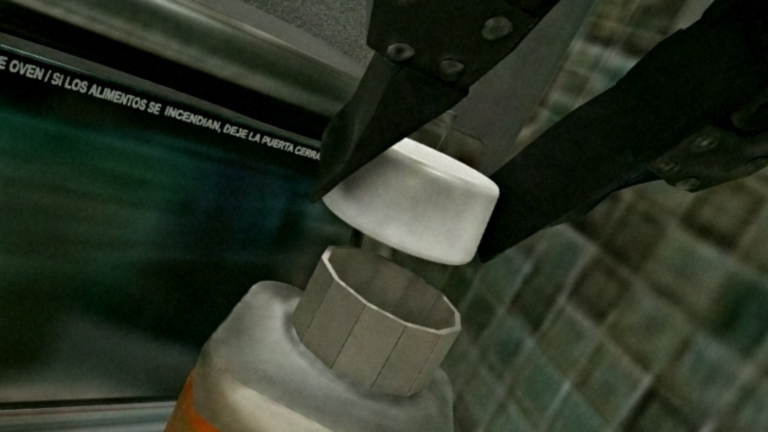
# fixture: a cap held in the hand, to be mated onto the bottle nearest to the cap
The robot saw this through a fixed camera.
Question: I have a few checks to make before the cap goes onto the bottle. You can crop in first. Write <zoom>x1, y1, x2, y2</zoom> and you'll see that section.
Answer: <zoom>260, 130, 560, 430</zoom>
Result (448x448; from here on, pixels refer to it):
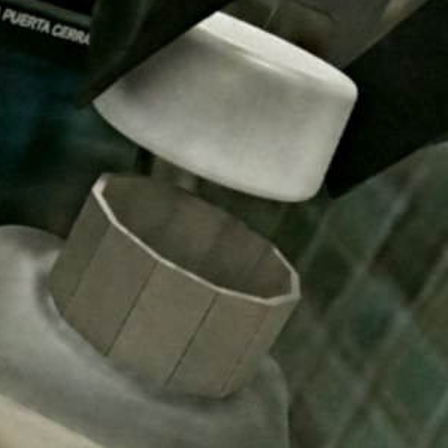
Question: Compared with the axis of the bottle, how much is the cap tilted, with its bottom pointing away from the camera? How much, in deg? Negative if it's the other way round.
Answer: -1
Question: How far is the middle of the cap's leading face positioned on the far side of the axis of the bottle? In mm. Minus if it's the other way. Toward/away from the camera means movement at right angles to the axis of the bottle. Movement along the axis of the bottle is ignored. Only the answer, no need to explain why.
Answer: 17
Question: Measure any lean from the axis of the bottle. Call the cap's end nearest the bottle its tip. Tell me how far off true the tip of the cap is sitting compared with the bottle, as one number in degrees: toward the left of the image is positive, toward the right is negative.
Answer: -4°
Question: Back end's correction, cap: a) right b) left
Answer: a
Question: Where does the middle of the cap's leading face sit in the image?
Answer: (202, 145)
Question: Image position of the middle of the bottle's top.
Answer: (199, 234)
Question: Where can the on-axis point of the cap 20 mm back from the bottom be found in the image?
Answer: (249, 39)
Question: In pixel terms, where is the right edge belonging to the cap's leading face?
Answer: (315, 197)
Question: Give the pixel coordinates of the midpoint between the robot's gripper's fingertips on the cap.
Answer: (200, 112)
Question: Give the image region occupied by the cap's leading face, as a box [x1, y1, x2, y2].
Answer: [88, 92, 313, 205]
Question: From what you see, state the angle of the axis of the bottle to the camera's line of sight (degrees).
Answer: 71 degrees
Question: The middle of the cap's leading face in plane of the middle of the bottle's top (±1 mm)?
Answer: No
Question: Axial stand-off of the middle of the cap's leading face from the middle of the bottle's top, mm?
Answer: 9 mm
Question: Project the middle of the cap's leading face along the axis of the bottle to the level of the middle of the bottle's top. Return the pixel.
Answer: (179, 188)
